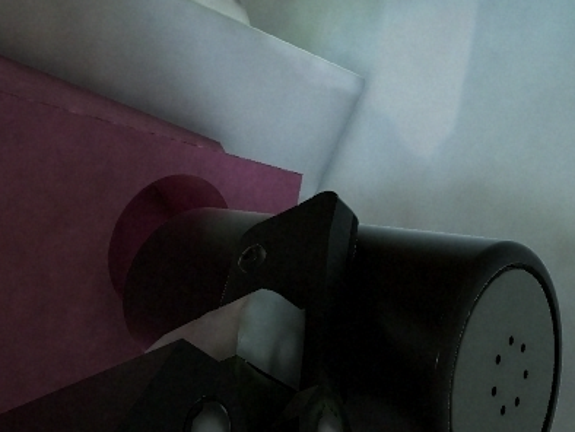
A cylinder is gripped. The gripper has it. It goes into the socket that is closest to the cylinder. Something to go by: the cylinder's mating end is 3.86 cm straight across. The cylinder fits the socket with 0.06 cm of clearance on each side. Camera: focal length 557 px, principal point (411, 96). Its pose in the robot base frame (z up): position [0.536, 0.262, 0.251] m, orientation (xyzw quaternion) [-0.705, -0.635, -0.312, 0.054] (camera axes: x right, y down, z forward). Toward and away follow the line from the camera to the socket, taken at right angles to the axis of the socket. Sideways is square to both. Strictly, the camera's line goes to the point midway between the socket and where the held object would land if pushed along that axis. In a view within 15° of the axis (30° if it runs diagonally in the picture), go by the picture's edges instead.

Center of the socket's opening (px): (176, 243)
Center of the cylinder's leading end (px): (198, 282)
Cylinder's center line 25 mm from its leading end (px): (257, 299)
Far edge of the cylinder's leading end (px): (257, 292)
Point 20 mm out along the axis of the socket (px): (223, 251)
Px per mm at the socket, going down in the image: 3.7
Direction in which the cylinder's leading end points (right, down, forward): [-0.77, 0.05, 0.63]
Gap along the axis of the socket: 20.5 mm
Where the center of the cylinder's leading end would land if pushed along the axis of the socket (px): (150, 271)

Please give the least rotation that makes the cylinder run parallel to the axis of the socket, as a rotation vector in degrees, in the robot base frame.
[-6, 2, -3]

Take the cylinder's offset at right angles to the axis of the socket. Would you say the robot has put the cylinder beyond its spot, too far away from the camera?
No

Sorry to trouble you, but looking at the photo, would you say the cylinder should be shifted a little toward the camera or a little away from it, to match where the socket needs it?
away

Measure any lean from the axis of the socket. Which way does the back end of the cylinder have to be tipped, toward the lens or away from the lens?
Away from the lens

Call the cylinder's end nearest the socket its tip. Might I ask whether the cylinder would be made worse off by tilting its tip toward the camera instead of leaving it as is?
No

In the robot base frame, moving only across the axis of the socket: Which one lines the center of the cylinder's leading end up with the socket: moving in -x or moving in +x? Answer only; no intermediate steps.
-x

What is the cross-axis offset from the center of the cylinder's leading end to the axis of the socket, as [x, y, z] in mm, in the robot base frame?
[-2.7, 8.1, -5.4]

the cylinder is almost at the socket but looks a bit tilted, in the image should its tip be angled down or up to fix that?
its tip should be angled down.

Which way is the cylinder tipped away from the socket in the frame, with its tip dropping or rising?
rising
